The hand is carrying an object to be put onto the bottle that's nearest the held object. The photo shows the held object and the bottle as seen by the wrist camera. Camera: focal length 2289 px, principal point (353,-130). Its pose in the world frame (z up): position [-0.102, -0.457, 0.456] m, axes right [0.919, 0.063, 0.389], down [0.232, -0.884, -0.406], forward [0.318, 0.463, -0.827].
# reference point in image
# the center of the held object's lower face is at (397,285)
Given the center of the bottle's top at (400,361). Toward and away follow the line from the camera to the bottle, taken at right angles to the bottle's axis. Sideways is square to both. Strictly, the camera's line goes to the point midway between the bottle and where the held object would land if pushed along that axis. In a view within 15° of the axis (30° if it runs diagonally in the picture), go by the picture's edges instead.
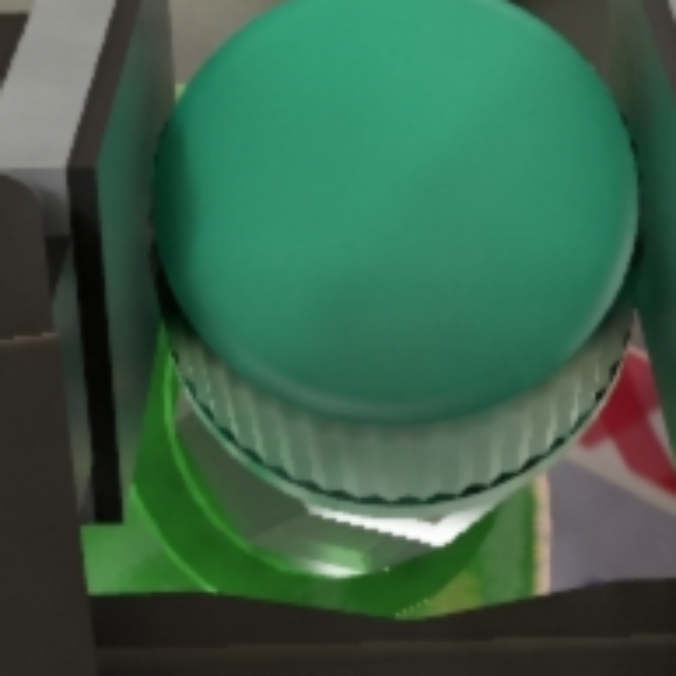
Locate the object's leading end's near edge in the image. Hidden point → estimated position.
(205,425)

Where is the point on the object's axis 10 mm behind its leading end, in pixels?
(395,225)

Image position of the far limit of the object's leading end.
(578,153)

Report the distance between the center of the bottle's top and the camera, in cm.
16.8 cm

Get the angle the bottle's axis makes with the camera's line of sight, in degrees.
28

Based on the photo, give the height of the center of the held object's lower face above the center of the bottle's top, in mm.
12.2

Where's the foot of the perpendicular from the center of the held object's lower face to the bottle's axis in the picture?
(473,320)

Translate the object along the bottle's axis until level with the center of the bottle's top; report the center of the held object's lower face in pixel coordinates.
(328,329)

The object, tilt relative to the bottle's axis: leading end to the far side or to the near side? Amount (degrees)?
18° to the far side

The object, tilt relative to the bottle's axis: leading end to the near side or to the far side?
far side

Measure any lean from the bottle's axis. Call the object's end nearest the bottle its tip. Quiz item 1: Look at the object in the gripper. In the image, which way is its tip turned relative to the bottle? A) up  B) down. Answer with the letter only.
B

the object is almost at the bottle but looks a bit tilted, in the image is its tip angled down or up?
its tip is angled down.

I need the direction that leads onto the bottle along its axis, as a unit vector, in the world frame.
[0.00, 0.00, -1.00]

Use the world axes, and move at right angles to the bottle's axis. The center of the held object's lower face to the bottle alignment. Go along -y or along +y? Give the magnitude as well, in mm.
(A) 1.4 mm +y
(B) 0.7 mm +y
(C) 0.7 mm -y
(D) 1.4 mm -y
D

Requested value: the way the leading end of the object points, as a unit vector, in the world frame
[0.42, -0.07, -0.90]

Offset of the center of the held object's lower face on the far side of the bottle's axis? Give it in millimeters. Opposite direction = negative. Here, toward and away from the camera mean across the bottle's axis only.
-3.7

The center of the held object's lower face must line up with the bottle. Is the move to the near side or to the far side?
far side
